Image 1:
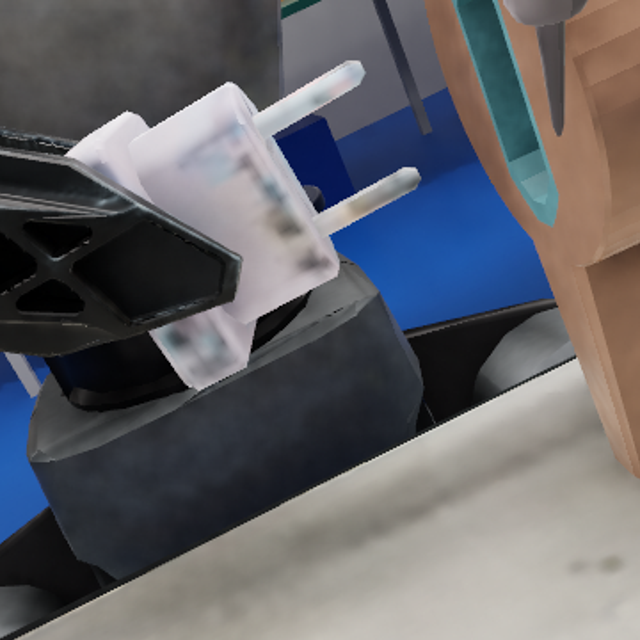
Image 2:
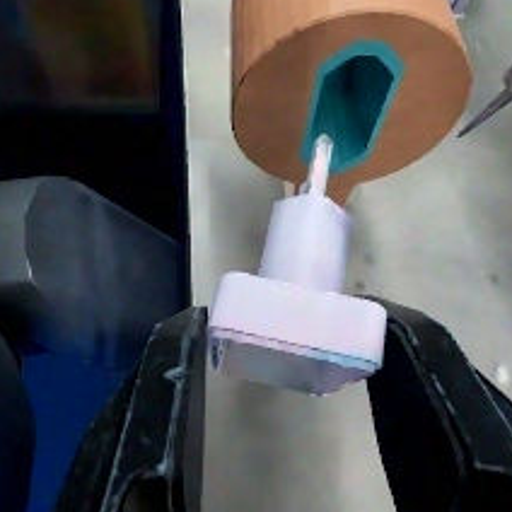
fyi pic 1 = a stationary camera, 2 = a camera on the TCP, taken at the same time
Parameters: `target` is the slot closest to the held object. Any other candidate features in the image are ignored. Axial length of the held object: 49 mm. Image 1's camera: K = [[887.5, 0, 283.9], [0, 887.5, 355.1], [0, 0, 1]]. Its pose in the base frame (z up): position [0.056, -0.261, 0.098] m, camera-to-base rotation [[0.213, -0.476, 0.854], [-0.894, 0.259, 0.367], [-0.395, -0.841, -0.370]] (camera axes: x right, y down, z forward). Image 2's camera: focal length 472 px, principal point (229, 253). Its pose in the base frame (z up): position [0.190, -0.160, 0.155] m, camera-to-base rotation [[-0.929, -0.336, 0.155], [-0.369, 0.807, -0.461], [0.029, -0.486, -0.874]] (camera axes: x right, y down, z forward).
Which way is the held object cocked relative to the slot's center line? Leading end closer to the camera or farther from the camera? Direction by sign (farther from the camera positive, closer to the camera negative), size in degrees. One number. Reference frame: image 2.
-3
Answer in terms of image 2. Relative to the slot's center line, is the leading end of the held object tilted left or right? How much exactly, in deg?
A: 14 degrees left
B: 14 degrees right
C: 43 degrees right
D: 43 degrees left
B
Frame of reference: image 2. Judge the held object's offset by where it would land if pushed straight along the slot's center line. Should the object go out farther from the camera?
Yes
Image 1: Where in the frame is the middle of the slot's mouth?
(502, 90)
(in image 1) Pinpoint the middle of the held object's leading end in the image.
(391, 121)
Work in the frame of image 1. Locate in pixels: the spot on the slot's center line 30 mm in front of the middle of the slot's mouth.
(316, 176)
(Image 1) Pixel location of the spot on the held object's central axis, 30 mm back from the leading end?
(229, 212)
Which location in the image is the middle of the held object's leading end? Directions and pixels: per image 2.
(315, 162)
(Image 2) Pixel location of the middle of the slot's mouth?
(346, 117)
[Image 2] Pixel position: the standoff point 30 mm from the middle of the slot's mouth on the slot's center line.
(362, 219)
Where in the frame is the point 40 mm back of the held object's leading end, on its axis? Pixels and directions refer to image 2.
(285, 329)
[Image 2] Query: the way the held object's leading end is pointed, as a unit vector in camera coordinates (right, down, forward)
[0.22, -0.90, 0.37]
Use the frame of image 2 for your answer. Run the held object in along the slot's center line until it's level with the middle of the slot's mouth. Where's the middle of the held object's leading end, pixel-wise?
(310, 114)
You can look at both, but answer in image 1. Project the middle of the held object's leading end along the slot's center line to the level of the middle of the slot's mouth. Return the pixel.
(479, 80)
